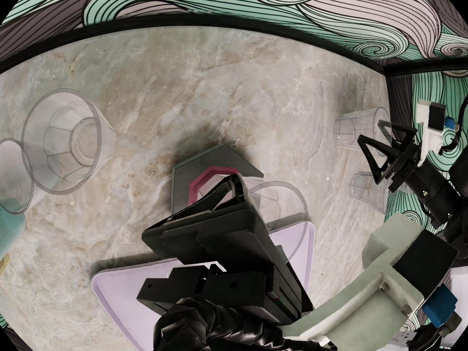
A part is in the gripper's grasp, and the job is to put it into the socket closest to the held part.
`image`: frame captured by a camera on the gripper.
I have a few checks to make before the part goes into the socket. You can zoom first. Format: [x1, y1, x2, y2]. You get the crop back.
[140, 140, 260, 260]
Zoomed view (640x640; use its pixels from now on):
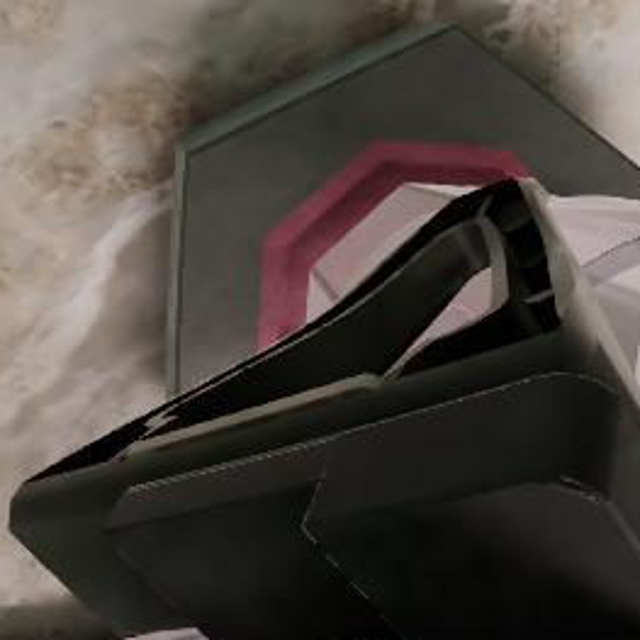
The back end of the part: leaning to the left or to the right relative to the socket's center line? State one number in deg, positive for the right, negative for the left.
+3.9
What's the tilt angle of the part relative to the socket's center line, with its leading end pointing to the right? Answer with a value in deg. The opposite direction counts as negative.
-3.9
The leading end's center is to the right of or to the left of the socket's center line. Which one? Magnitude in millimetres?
2.1 mm right
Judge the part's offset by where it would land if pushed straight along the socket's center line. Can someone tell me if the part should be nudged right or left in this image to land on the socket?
It should be nudged left.
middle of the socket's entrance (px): (427, 312)
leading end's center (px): (443, 326)
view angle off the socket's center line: 23.4°
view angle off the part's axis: 28.7°
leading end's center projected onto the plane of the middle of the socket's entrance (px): (436, 320)
